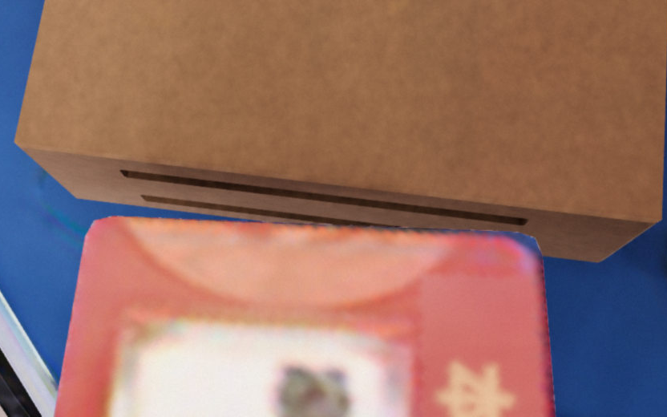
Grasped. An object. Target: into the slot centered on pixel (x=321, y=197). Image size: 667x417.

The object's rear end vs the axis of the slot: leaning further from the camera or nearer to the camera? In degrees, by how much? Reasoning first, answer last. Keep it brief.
If it were straight, the object would be seen about 79° from end-on
It's seen about 64° from end-on
Its rear end leans 79 - 64 = 15° nearer to the camera, so its leading end points further from the camera
Answer: Nearer, 15 degrees
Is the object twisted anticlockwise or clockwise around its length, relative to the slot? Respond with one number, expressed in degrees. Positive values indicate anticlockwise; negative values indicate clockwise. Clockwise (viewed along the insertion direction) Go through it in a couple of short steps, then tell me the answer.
Across its leading end, its midline runs from (95, 217) to (533, 234)
Matched to the slot, that would run from (96, 218) to (533, 234)
So it's rolled about 0°
Answer: 0
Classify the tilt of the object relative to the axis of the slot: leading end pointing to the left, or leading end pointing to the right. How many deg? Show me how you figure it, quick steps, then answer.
Leading end at (312, 226)
20 mm back along its center line: (305, 383)
If it were straight, that would be at (291, 391)
The difference has a component of 12.9 px to the right
At about 8.57 px/mm, that's 12.9 / 8.57 = 1.5 mm
Its rear end leans asin(1.5 / 20) = 4° that way, so its leading end points to the left
Answer: Left, 4 degrees
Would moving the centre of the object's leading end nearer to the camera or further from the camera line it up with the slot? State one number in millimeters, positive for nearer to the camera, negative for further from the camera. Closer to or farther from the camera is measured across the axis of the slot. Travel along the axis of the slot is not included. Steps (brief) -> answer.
Leading end at (312, 226), slot at (321, 197)
Gap along the axis ≈ 8.1 mm
Pushed straight in, it lands at (320, 163)
Its miss has a component of 33.4 px nearer to the camera
Scale that way ≈ 1.65 px/mm
Offset = 33.4 / 1.65 = 20.2 mm
Answer: -20.2
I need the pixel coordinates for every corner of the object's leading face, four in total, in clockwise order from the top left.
(94, 214), (534, 231), (531, 238), (97, 221)
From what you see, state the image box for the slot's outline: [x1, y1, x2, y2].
[118, 169, 529, 225]
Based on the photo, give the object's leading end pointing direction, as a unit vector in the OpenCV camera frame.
[0.05, -0.83, 0.55]
